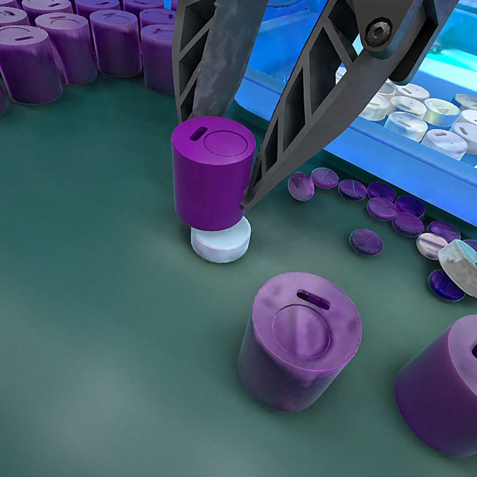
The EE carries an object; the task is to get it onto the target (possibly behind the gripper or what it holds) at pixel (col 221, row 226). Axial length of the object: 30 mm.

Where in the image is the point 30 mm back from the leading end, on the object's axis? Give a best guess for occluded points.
[214, 138]

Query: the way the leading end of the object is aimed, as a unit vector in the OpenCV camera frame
[-0.10, 0.65, 0.75]

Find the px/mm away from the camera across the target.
1.9

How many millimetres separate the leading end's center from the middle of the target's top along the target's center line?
3 mm

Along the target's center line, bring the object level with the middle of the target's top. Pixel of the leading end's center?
[209, 211]

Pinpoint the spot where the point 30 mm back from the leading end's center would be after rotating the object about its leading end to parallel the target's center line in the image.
[215, 137]

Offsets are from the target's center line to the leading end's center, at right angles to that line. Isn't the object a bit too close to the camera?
No

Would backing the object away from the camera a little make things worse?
Yes

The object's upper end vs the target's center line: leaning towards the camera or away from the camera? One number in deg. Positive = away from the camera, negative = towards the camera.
-1
